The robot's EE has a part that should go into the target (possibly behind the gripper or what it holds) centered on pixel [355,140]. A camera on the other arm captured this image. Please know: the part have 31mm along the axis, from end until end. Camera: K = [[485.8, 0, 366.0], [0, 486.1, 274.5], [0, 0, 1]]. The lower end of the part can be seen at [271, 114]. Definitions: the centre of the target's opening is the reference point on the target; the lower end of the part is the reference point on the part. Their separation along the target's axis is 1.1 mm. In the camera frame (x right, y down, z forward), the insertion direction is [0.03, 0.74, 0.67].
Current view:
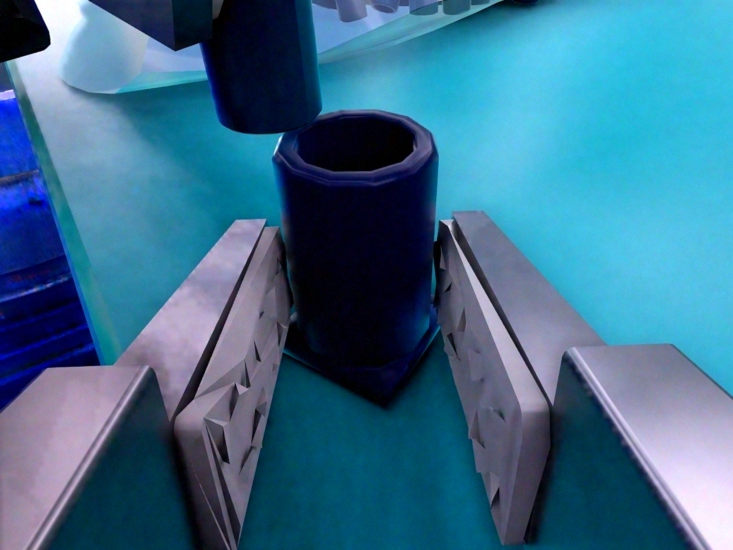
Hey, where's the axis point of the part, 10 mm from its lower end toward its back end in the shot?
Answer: [255, 24]
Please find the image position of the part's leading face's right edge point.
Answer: [322, 109]
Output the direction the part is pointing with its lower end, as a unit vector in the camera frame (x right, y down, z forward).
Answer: [0.04, 0.76, 0.65]
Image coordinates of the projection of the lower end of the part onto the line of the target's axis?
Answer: [355, 131]
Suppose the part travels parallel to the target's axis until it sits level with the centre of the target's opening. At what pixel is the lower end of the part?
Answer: [272, 122]
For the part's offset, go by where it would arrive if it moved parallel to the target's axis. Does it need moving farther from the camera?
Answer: No.
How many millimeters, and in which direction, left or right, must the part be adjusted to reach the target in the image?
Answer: 9.5 mm, right
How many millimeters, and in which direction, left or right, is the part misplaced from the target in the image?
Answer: 9.5 mm, left
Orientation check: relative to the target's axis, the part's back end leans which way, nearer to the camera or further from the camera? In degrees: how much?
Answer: 1.1° further
